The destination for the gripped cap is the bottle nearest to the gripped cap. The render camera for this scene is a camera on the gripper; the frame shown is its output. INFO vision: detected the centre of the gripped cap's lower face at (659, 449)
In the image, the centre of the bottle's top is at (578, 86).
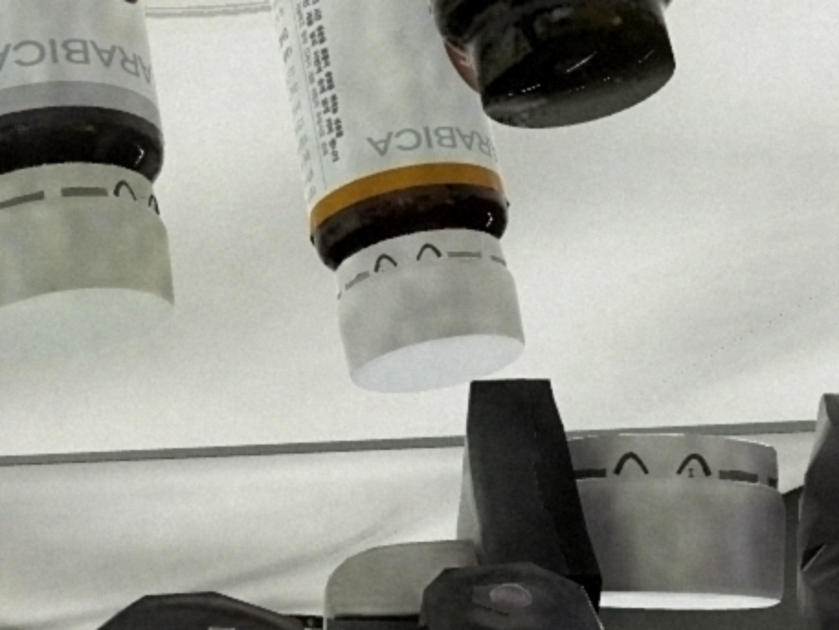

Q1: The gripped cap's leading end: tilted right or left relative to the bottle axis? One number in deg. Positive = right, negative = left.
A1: 13

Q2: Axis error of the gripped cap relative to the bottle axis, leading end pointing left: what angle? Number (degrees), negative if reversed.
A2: -13

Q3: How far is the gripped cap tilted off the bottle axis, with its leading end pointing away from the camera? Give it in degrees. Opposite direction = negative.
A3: -4

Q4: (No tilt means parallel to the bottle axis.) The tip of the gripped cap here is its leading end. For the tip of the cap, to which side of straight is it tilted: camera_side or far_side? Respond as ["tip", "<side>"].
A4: ["tip", "camera_side"]

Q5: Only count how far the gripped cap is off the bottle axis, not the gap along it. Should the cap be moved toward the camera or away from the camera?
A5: toward the camera

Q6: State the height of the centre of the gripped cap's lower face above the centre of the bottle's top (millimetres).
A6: 33.6 mm

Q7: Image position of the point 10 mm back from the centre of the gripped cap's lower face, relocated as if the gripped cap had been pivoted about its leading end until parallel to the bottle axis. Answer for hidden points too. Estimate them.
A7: (684, 558)

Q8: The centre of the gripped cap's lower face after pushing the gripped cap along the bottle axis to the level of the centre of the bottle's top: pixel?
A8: (581, 111)

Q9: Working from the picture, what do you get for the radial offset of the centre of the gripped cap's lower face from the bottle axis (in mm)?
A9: 6.0 mm
